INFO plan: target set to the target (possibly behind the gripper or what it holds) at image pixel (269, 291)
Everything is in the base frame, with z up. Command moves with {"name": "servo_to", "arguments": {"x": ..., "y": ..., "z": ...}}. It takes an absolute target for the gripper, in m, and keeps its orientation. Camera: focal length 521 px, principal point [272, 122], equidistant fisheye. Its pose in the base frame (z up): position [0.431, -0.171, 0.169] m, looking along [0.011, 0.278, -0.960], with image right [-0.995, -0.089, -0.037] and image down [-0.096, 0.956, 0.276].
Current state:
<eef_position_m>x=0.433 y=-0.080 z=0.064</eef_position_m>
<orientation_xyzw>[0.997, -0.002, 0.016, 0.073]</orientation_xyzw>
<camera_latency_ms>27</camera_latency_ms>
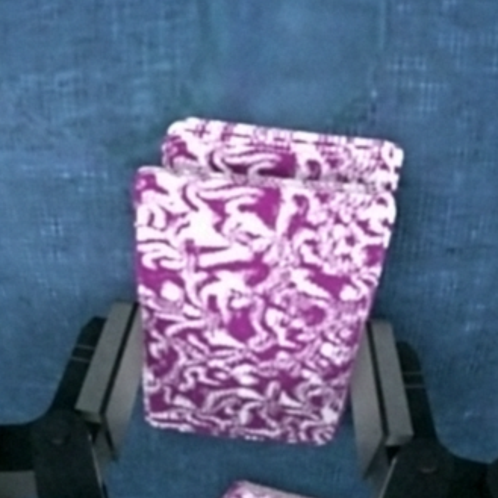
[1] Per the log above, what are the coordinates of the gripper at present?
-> x=0.433 y=-0.080 z=0.064
